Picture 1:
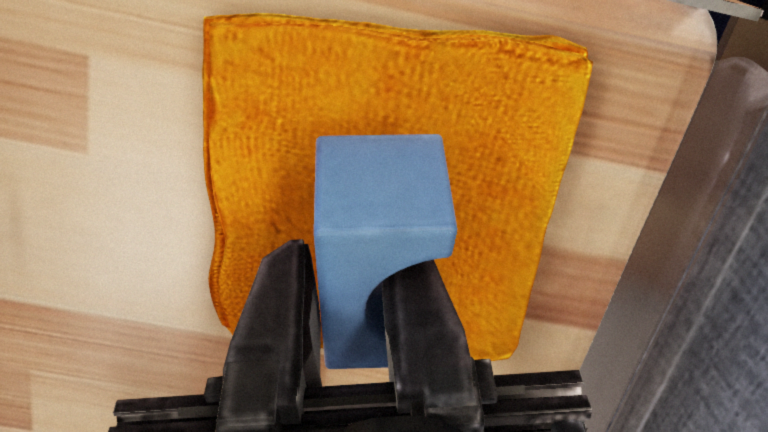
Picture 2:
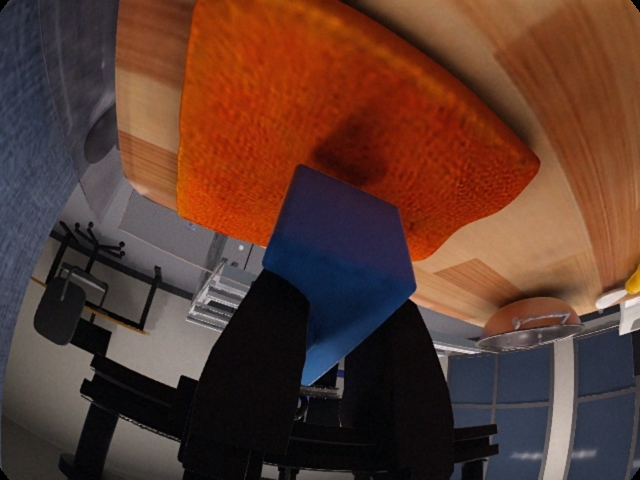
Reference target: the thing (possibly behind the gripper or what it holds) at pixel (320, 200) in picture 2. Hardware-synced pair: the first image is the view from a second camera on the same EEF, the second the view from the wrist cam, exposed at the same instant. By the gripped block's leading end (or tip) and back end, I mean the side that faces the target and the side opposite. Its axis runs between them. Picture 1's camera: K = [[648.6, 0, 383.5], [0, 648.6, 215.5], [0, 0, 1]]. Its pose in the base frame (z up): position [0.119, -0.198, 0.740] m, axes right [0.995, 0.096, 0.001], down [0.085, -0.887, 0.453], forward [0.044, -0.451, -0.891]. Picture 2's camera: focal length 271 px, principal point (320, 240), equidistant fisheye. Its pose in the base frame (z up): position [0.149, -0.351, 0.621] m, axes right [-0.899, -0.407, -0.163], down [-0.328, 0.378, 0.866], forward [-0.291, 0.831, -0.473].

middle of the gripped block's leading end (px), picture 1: (376, 215)
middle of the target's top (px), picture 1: (384, 214)
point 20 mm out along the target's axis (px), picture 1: (384, 247)
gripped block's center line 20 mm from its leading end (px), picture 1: (380, 276)
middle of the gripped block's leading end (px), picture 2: (309, 258)
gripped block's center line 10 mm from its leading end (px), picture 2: (305, 281)
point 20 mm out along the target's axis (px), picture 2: (308, 256)
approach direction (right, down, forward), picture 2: [0.16, -0.87, 0.47]
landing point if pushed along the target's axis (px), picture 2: (318, 215)
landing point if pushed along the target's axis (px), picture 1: (377, 188)
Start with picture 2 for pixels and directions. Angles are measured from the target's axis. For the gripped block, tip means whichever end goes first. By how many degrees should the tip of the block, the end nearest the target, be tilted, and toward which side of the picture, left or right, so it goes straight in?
2° to the right
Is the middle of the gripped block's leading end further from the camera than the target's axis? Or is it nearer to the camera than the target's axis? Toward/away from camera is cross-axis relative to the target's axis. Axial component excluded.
further
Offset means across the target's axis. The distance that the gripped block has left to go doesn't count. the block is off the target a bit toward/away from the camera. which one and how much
away, 8.6 mm
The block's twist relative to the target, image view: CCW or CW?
CCW
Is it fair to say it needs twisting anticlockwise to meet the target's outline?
No
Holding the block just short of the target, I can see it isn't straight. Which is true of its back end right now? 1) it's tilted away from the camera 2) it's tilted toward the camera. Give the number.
2
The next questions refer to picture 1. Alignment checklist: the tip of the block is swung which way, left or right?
left
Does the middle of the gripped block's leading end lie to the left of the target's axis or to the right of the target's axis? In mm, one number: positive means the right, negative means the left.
-2.2
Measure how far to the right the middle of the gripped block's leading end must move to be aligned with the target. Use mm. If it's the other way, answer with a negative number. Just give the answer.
+2.2
